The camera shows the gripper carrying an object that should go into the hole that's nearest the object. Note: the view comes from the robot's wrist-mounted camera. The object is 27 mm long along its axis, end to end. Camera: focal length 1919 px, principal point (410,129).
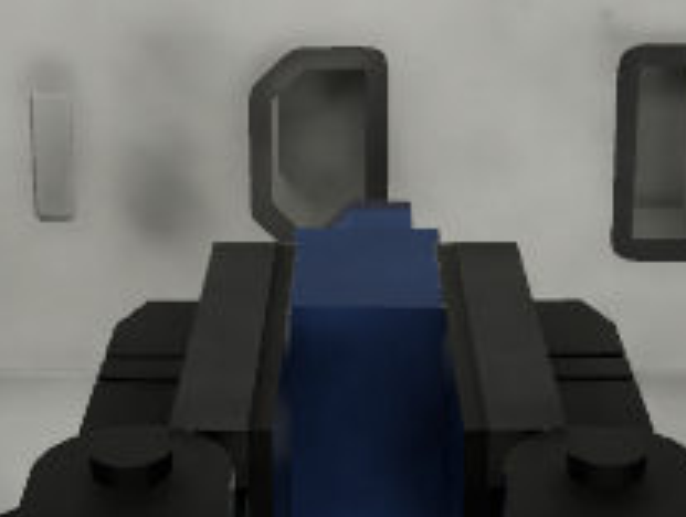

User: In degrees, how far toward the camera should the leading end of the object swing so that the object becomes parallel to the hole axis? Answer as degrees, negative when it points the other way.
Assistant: -1
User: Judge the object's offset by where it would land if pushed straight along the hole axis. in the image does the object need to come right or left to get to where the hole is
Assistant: left
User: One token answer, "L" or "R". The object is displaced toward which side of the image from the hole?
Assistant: R
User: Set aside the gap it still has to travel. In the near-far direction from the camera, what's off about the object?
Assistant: It's too far from the camera.
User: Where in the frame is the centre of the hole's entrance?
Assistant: (319,154)
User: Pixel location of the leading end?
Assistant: (365,292)
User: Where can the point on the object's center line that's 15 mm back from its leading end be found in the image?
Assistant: (365,366)
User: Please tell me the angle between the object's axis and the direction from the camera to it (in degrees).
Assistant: 23
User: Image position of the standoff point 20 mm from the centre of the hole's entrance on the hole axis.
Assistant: (312,219)
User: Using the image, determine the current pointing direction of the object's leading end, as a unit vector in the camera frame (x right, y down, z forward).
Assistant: [-0.02, -0.32, 0.95]
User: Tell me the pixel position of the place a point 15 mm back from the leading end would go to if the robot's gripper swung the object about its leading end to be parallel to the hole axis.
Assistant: (364,362)
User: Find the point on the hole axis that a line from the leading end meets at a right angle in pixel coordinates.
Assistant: (309,262)
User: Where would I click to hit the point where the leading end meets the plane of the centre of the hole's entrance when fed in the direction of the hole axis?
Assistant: (367,180)
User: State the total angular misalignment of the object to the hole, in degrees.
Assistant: 1
